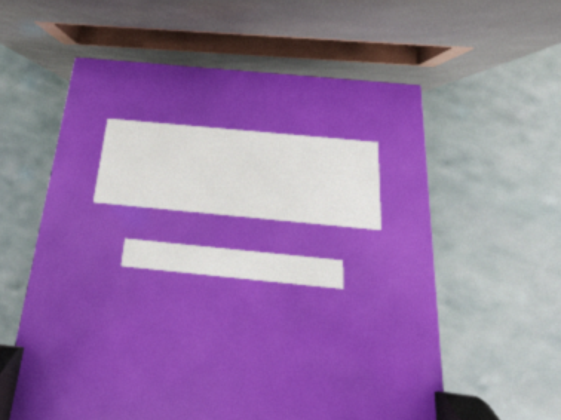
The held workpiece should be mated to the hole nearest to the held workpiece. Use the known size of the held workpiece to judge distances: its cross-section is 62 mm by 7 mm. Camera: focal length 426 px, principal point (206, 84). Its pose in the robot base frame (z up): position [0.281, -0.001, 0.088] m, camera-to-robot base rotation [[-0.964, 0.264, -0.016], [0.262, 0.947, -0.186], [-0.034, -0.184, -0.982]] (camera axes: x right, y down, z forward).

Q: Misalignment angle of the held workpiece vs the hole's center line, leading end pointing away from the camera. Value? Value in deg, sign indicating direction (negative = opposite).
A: +8

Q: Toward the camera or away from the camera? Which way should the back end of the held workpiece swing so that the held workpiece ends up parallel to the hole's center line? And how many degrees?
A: away, 8°

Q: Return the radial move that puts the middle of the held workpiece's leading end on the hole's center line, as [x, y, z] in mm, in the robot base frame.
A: [-0.1, 0.0, 1.7]

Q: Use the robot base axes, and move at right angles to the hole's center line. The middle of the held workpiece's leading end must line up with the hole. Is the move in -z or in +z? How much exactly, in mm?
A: +z, 1.7 mm

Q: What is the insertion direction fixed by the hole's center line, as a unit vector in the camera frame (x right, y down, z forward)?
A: [0.07, -0.98, 0.18]

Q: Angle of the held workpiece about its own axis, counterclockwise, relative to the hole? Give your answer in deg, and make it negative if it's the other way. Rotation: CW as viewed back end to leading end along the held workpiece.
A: 0

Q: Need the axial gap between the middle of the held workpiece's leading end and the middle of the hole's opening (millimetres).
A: 5.6 mm

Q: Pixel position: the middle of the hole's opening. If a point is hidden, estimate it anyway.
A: (246, 45)

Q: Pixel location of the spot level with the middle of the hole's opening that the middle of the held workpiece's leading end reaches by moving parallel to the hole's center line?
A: (245, 47)

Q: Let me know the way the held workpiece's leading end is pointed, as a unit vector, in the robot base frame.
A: [-0.34, -0.93, -0.15]

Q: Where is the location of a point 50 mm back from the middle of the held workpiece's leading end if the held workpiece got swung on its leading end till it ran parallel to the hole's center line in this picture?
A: (226, 373)

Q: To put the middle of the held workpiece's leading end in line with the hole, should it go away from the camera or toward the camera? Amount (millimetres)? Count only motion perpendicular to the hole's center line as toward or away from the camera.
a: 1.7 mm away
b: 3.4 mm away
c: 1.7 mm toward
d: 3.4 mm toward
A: c

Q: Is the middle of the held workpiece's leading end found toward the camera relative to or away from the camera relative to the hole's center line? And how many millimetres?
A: away, 1.7 mm

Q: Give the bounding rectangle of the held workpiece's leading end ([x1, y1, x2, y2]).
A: [74, 56, 421, 96]

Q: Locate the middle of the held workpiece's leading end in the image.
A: (243, 76)

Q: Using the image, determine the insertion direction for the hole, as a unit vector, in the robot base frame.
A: [-0.33, -0.94, 0.00]

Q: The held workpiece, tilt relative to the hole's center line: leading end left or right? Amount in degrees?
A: right, 1°

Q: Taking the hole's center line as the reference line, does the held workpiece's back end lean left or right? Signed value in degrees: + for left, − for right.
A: +1

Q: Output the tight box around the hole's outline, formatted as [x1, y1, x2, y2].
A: [53, 23, 453, 65]

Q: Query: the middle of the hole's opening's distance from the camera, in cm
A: 7.9 cm

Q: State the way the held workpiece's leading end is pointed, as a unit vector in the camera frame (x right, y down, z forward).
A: [0.09, -0.94, 0.32]
